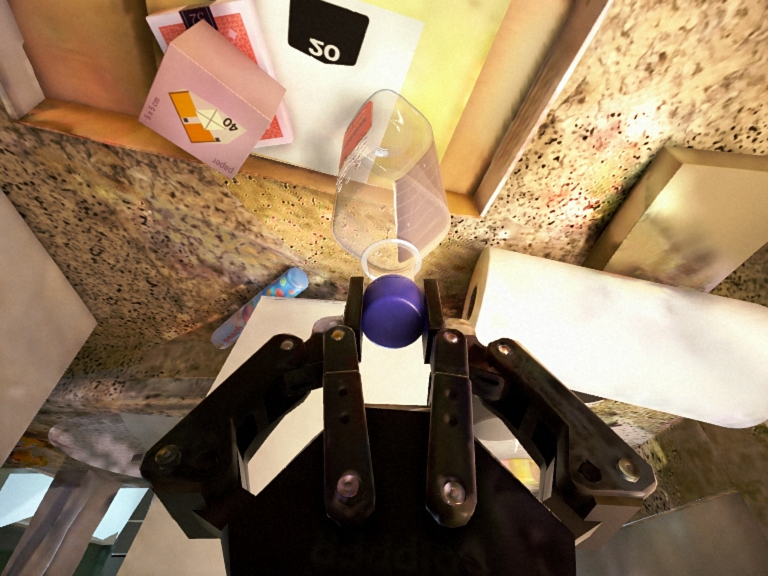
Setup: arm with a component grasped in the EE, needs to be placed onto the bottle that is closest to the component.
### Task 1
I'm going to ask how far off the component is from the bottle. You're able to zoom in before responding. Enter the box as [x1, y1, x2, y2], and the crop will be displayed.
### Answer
[340, 260, 470, 390]
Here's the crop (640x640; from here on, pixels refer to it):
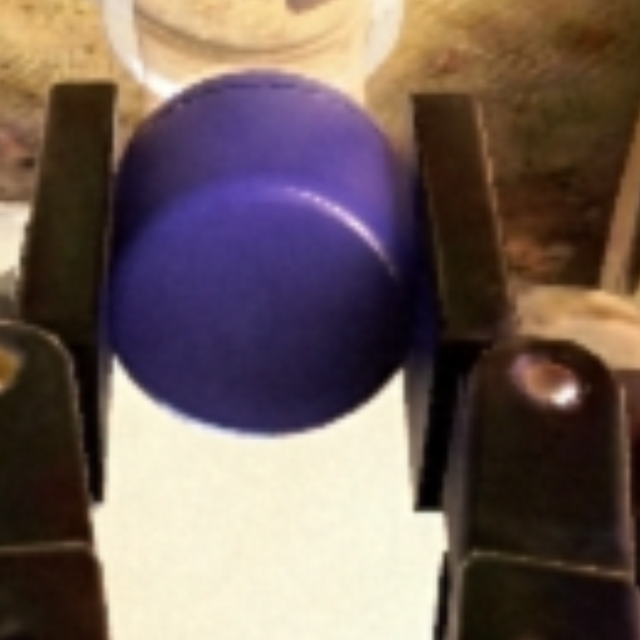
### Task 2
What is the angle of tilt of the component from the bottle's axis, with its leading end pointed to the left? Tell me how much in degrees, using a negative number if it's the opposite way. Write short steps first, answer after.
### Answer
Leading end at (259, 194)
20 mm back along its center line: (261, 309)
If it were straight, that would be at (264, 361)
The difference has a component of 1.3 px to the left
At about 10.97 px/mm, that's 1.3 / 10.97 = 0.1 mm
Its back end leans asin(0.1 / 20) = 0° that way
Answer: 0
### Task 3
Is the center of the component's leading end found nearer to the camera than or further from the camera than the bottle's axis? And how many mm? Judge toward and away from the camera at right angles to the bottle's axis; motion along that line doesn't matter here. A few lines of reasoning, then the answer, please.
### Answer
Leading end at (259, 194), bottle at (255, 138)
Gap along the axis ≈ 8.3 mm
Pushed straight on, it lands at (257, 132)
Its miss has a component of 5.4 px nearer to the camera
Scale that way ≈ 6.45 px/mm
Offset = 5.4 / 6.45 = 0.8 mm
Answer: Nearer, 0.8 mm
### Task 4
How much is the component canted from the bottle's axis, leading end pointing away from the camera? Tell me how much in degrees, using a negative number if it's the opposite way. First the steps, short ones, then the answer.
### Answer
If it were straight, the component would be seen about 50° from end-on
It's seen about 31° from end-on
Its back end leans 50 - 31 = 19° nearer to the camera, so its leading end points further from the camera
Answer: 19
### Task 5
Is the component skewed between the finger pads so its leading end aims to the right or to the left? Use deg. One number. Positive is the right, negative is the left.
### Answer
0
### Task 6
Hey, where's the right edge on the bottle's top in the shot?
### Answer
(367, 135)
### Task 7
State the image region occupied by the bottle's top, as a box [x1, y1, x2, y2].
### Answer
[146, 61, 366, 208]
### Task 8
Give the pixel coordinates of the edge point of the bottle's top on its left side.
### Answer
(143, 141)
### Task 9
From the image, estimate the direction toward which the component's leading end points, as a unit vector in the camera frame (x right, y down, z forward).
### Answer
[0.01, -0.49, 0.87]
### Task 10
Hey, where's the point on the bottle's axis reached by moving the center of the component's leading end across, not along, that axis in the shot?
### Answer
(257, 200)
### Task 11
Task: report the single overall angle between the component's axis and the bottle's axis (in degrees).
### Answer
19°
